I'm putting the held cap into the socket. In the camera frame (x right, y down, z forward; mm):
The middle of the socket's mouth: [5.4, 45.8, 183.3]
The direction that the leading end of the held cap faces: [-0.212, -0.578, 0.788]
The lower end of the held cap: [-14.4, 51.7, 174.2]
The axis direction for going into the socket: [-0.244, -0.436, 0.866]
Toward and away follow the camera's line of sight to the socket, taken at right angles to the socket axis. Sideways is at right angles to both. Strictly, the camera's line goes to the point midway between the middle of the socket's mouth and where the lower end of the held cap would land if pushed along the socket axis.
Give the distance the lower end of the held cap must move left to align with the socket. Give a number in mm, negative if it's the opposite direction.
-21.6

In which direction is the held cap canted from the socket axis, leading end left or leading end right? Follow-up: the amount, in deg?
Right, 4°

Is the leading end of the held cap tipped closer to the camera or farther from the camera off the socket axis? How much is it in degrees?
Closer, 9°
